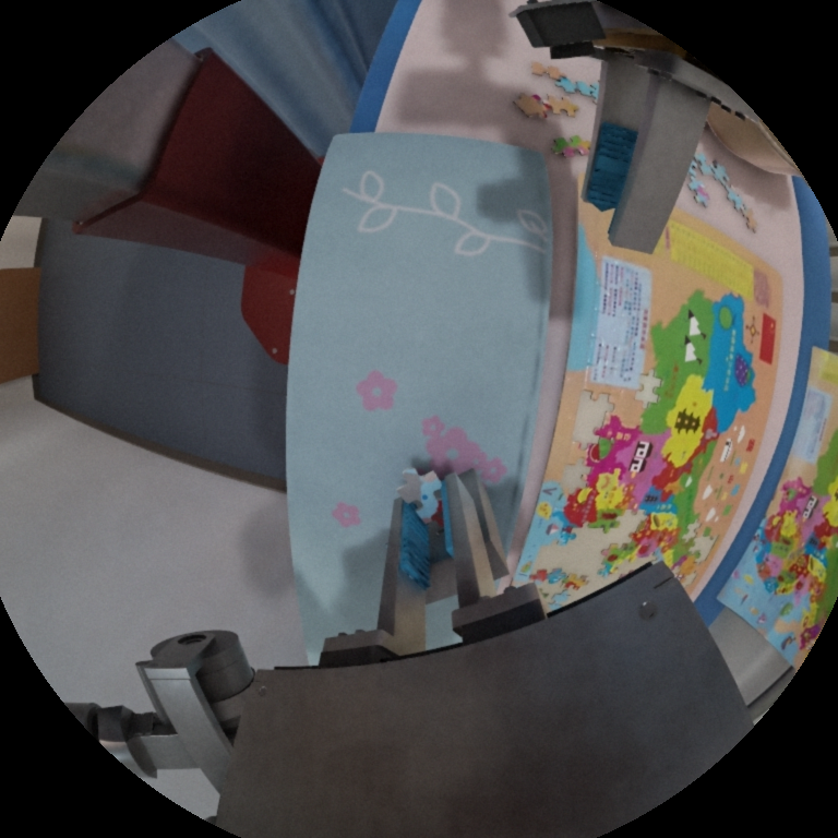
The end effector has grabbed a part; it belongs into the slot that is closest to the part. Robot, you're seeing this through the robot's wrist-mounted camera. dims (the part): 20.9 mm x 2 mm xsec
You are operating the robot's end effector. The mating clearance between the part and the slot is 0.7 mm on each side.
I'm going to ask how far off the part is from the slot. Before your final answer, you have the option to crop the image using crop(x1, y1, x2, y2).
crop(370, 420, 500, 550)
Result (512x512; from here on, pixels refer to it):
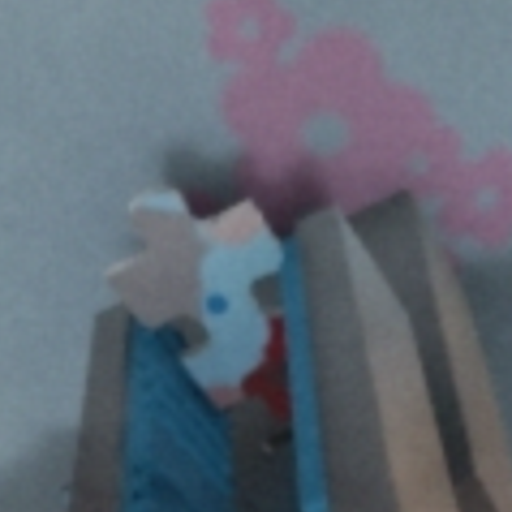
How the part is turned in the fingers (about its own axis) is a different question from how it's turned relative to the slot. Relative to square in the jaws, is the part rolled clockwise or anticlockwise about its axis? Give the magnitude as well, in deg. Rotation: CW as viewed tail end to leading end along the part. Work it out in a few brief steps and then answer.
Across its leading end, its midline runs from (284, 422) to (324, 404)
Square in the fingers, that would run from (284, 422) to (324, 405)
So it's rolled about 2° anticlockwise
Answer: Anticlockwise, 2°
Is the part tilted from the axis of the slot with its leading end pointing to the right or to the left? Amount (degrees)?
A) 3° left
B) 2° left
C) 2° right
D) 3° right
D
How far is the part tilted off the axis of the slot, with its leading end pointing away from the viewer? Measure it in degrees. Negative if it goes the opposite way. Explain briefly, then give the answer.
If it were straight, the part would be seen about 59° from end-on
It's seen about 51° from end-on
Its tail end leans 59 - 51 = 8° toward the viewer, so its leading end points away from the viewer
Answer: +8
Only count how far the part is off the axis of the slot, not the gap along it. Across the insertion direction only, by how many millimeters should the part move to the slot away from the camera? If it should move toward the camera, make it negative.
-2.6 mm
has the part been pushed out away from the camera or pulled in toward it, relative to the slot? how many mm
pushed out away from the camera, 2.6 mm
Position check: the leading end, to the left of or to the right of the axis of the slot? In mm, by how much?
Left, 3.6 mm
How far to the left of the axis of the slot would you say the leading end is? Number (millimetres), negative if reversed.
+3.6
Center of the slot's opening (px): (336, 415)
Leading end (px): (304, 413)
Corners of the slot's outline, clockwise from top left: (263, 438), (409, 375), (412, 389), (263, 453)
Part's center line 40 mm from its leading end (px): (152, 205)
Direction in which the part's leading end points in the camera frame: [0.51, 0.79, 0.34]
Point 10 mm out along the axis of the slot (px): (303, 360)
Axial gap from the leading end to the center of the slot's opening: 1.3 mm
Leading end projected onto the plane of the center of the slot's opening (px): (308, 420)
